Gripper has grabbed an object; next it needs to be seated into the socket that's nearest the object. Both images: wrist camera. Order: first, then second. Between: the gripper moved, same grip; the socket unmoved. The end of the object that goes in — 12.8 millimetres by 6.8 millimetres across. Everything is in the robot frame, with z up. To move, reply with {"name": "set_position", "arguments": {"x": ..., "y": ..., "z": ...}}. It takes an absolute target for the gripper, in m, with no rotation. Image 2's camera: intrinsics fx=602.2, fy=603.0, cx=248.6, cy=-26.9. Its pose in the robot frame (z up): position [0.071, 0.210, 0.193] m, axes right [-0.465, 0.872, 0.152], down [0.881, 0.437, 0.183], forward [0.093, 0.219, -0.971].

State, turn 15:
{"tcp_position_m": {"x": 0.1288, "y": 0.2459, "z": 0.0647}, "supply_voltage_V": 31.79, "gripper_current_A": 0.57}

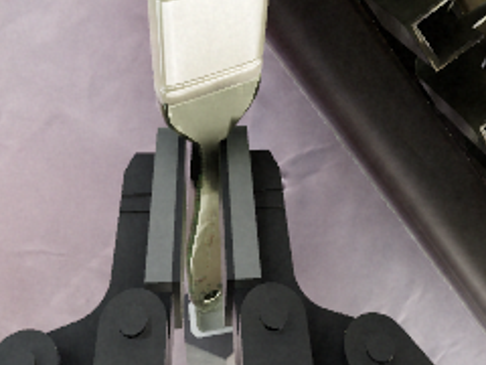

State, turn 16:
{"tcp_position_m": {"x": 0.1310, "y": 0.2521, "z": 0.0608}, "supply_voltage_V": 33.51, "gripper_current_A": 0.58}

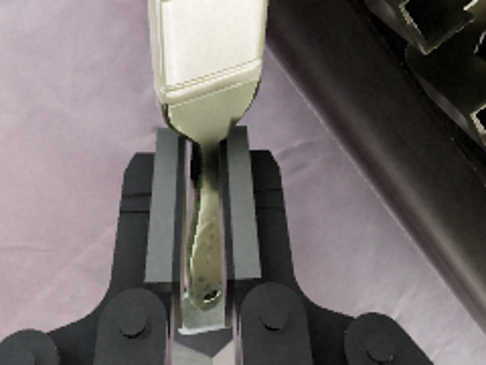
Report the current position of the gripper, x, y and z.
{"x": 0.1310, "y": 0.2521, "z": 0.0608}
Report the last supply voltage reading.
33.51 V
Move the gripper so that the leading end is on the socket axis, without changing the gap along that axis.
{"name": "set_position", "arguments": {"x": 0.1320, "y": 0.2525, "z": 0.0628}}
